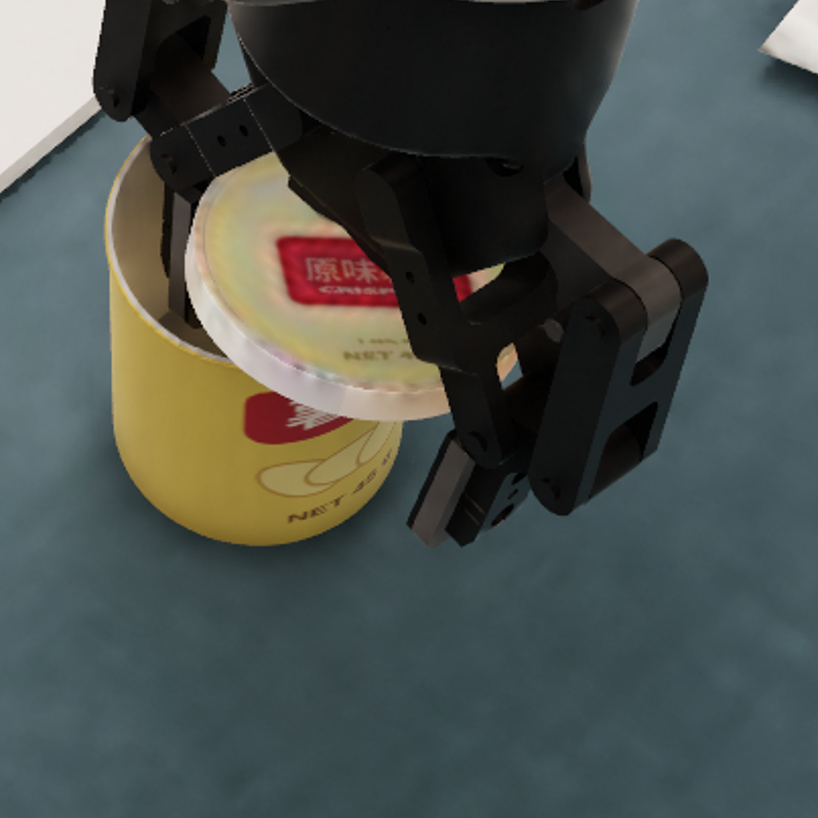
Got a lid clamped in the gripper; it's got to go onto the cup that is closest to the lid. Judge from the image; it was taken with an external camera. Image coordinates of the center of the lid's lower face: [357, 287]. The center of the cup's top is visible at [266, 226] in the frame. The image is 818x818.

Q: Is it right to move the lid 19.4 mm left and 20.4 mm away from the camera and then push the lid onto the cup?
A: Not yet. Tilt the lid's rear end 9° left and 15° towards the camera, pivoting on its leading end. Then make that move, and push it straight on.
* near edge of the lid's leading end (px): [357, 419]
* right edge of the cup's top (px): [429, 237]
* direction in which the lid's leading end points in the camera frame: [-0.18, 0.69, 0.71]
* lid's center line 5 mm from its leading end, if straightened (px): [358, 275]
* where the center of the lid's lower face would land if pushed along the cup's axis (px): [354, 319]
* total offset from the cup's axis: 28.2 mm
